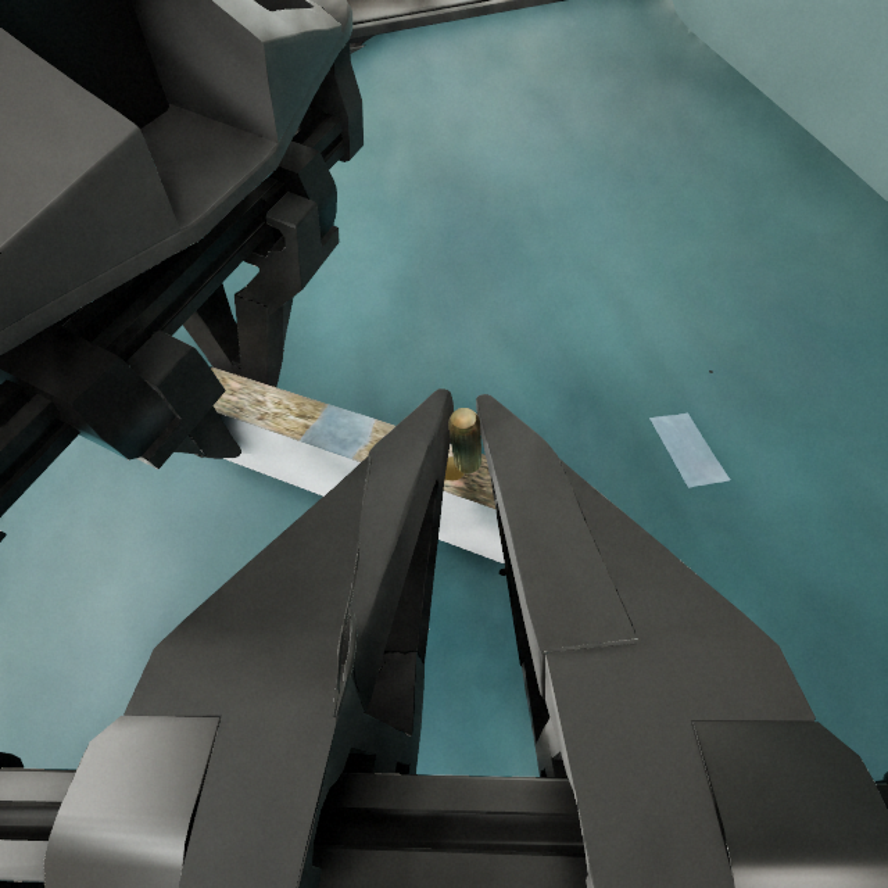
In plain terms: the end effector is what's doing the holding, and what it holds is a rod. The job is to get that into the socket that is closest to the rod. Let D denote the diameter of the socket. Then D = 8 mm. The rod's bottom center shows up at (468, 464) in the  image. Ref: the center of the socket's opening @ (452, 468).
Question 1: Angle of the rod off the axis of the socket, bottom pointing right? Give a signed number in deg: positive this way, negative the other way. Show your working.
Bottom at (468, 464)
20 mm back along its center line: (464, 427)
If it were straight, that would be at (466, 428)
The difference has a component of 1.5 px left
At about 4.04 px/mm, that's 1.5 / 4.04 = 0.4 mm
Its top leans asin(0.4 / 20) = 1° that way, so its bottom points right
So: 1
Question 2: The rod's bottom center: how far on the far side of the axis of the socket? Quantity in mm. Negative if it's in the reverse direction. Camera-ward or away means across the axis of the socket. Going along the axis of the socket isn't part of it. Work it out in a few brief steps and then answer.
Bottom at (468, 464), socket at (452, 468)
Gap along the axis ≈ 5.9 mm
Pushed straight in, it lands at (468, 473)
Its miss has a component of 6.4 px toward the camera
Scale that way ≈ 3.02 px/mm
Offset = 6.4 / 3.02 = 2.1 mm
So: -2.1
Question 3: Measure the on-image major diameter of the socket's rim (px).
27
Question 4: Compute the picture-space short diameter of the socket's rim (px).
24
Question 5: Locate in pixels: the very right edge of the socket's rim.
(465, 467)
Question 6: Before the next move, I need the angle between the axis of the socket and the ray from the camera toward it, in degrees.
27
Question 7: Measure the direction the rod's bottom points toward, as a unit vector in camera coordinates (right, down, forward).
[0.09, 0.50, 0.86]
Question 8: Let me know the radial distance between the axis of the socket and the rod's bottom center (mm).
5.2
